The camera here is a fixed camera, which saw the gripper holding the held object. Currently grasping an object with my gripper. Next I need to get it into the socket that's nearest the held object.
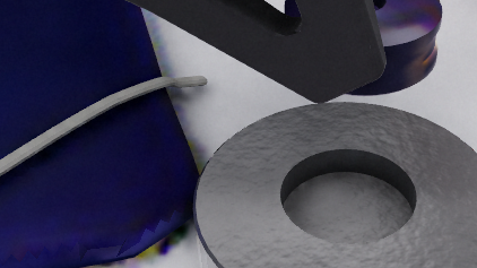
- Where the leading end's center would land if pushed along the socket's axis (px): (353, 185)
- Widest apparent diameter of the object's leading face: 151 px
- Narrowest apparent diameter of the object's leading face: 81 px
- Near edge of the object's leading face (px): (358, 99)
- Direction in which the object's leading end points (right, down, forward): [-0.01, 0.78, 0.62]
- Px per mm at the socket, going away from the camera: 3.3
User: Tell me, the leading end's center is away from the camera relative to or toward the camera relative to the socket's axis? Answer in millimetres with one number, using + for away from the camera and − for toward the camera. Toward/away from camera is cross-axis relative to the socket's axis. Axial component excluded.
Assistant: 2
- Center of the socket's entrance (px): (348, 193)
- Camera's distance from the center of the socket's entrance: 16.5 cm
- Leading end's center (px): (360, 55)
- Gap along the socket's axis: 33 mm
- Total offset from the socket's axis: 3 mm
